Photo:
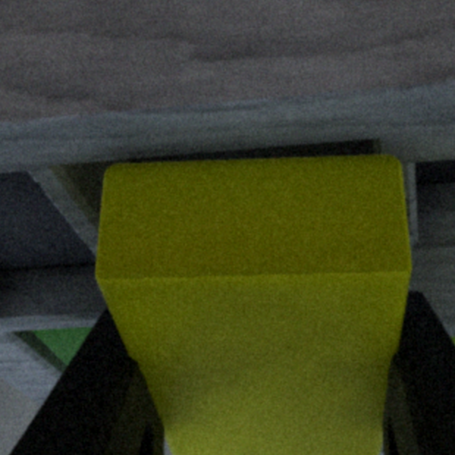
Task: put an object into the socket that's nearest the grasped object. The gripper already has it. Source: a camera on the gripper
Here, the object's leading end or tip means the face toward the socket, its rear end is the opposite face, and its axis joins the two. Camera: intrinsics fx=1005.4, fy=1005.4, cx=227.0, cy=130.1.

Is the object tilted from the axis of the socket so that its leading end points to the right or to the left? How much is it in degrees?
0 degrees
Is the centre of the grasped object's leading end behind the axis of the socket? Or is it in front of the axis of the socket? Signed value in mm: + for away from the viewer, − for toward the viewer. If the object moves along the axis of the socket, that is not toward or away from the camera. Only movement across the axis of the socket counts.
-3.0
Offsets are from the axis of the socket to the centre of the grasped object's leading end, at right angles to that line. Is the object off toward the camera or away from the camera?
toward the camera
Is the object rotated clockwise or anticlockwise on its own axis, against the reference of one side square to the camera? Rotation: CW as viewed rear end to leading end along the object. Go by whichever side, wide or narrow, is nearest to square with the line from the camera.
anticlockwise
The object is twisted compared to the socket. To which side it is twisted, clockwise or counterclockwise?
Clockwise
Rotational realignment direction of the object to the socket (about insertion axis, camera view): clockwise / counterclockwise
counterclockwise
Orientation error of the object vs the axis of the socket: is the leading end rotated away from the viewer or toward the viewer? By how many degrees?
5 degrees away
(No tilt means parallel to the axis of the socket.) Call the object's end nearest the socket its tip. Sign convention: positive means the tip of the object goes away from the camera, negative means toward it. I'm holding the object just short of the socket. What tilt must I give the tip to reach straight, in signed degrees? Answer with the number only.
-5
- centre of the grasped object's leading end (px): (264, 283)
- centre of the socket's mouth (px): (258, 266)
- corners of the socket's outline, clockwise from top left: (51, 166), (377, 139), (398, 334), (184, 345)
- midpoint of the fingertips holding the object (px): (268, 328)
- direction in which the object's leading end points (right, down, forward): [0.01, -0.83, 0.55]
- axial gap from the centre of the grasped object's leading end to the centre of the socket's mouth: 3.3 mm
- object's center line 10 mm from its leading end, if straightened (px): (266, 366)
